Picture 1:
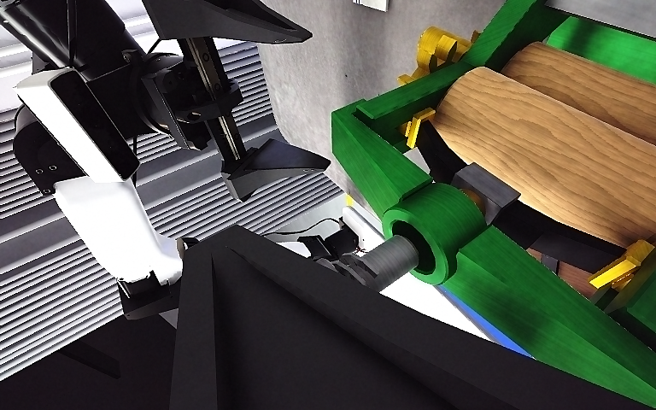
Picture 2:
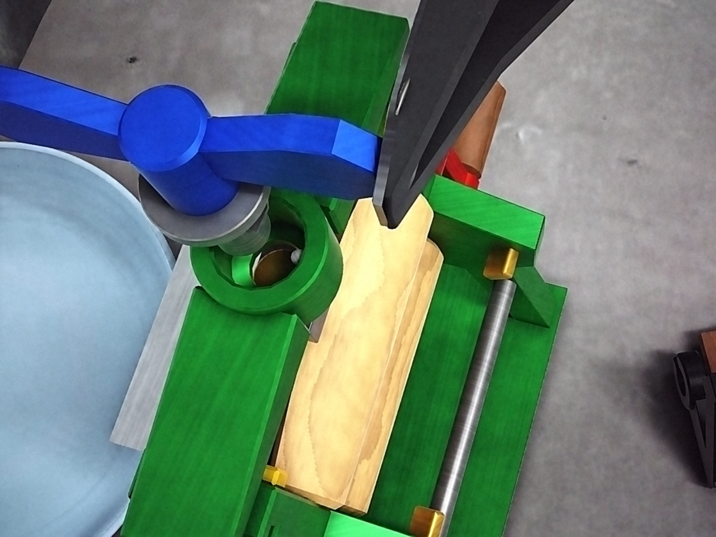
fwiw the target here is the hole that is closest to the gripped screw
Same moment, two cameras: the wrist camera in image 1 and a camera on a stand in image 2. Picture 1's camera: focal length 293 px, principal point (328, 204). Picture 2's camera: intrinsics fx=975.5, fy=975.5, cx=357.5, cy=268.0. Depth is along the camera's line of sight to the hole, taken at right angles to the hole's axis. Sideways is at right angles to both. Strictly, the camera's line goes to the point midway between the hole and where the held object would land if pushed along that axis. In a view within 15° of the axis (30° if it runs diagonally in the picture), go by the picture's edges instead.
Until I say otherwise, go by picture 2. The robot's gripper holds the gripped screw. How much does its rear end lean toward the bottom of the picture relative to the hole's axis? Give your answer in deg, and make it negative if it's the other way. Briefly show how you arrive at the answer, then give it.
Leading end at (244, 231)
50 mm back along its center line: (165, 131)
If it were straight, that would be at (162, 125)
The difference has a component of 6.1 px toward the bottom of the picture
At about 5.69 px/mm, that's 6.1 / 5.69 = 1.1 mm
Its rear end leans asin(1.1 / 50) = 1° that way, so its leading end points toward the top of the picture
So: 1
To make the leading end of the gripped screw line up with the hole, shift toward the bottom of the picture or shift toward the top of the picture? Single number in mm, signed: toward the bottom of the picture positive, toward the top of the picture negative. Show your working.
Leading end at (244, 231), hole at (258, 241)
Gap along the axis ≈ 2.5 mm
Pushed straight in, it lands at (247, 235)
Its miss has a component of 7.2 px toward the top of the picture
Scale that way ≈ 4.48 px/mm
Offset = 7.2 / 4.48 = 1.6 mm
So: 1.6
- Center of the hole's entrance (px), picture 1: (410, 247)
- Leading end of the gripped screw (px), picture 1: (408, 248)
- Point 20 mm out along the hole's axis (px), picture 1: (364, 279)
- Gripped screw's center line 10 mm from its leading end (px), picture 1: (384, 264)
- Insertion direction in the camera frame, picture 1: [0.82, -0.45, 0.34]
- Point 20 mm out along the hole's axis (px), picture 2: (232, 207)
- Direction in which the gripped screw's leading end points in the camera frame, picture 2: [0.14, 0.28, 0.95]
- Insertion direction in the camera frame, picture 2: [0.15, 0.30, 0.94]
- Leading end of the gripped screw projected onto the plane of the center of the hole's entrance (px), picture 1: (413, 244)
